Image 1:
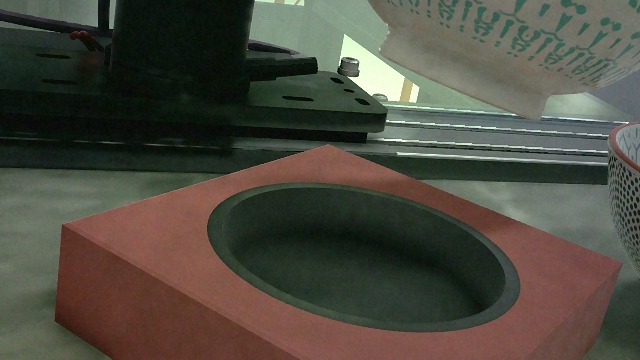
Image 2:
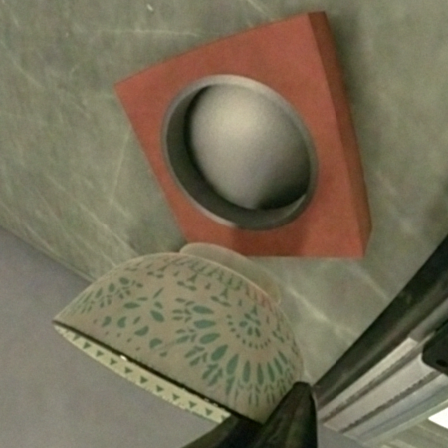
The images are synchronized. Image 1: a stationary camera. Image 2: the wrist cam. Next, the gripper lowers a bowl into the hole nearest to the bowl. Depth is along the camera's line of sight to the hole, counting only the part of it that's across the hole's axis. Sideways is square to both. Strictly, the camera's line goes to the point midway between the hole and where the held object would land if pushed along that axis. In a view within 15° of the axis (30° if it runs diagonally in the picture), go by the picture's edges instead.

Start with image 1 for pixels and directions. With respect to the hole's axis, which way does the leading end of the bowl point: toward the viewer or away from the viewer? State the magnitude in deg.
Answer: toward, 10°
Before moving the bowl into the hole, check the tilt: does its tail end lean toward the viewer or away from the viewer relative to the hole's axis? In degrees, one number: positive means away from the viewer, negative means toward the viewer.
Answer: 10
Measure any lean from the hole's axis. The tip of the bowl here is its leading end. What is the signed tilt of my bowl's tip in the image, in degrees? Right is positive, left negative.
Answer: -10°
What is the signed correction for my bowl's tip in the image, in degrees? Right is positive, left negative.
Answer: 10°
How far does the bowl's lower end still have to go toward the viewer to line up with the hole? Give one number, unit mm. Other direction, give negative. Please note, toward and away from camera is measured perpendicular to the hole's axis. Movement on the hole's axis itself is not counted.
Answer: 40
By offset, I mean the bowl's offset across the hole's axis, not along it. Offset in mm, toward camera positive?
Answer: -40 mm
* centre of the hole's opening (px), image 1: (364, 245)
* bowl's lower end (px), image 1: (457, 86)
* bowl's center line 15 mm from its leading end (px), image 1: (477, 40)
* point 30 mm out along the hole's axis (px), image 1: (386, 146)
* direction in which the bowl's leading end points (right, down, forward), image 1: [-0.38, 0.90, 0.21]
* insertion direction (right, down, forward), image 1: [-0.18, 0.92, 0.36]
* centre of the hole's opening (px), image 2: (232, 159)
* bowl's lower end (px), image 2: (229, 277)
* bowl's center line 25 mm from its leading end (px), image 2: (206, 322)
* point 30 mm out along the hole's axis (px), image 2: (202, 188)
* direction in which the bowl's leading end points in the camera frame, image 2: [0.39, -0.82, 0.41]
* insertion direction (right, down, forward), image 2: [0.40, -0.68, 0.61]
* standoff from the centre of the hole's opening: 41 mm
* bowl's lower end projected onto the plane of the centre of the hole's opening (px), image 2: (262, 229)
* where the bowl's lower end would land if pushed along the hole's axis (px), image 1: (427, 207)
